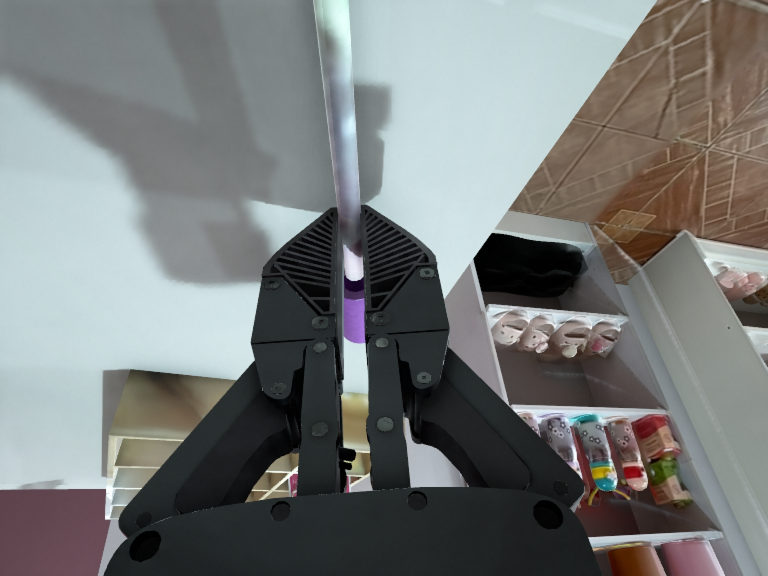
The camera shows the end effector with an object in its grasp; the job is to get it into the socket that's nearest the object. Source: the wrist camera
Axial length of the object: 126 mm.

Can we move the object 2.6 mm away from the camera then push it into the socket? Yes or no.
No. That move goes the wrong way. Move the object 2.6 mm toward the camera. Then slide it straight in.

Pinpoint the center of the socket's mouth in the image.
(355, 281)

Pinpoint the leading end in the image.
(355, 275)

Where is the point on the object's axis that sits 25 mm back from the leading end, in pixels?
(352, 241)

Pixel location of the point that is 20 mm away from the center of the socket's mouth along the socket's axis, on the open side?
(352, 254)

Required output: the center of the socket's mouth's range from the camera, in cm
21.9 cm

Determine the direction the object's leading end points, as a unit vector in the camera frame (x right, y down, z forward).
[0.00, 0.57, 0.82]

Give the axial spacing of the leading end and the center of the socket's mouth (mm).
0.8

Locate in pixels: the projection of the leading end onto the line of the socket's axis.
(355, 280)

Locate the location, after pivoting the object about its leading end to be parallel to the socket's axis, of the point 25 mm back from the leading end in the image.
(351, 240)

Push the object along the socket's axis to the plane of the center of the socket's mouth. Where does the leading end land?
(355, 276)
